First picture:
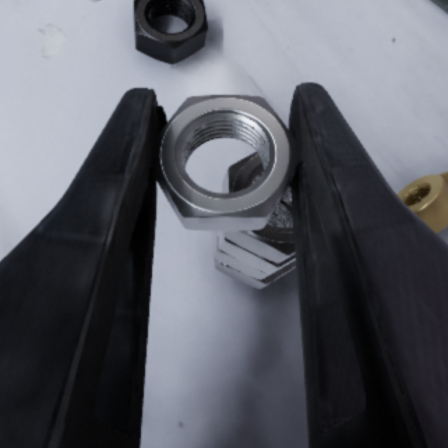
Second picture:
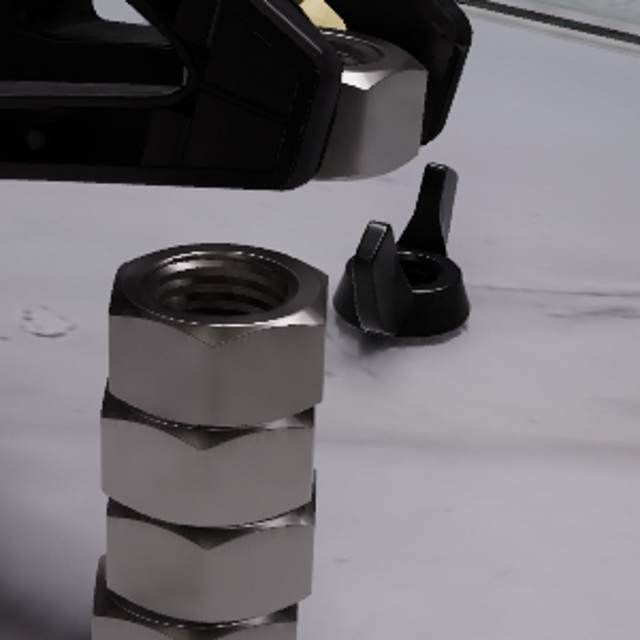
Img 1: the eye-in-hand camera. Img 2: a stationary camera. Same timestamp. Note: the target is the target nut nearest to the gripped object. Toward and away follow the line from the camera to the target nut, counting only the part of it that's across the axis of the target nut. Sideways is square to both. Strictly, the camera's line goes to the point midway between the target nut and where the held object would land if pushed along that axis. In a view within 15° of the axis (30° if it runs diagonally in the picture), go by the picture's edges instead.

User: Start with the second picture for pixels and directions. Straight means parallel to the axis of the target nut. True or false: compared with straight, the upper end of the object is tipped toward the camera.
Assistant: False

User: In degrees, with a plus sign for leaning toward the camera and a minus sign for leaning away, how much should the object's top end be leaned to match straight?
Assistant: +6°

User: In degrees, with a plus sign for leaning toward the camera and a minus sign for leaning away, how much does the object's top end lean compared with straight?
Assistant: -6°

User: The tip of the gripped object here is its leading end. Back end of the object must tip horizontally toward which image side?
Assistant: Left

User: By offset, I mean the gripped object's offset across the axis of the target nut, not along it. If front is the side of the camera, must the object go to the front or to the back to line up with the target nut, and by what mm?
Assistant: To the front, 11.6 mm.

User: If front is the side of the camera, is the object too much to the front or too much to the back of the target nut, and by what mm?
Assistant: Too much to the back, 11.6 mm.

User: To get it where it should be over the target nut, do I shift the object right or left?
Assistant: left
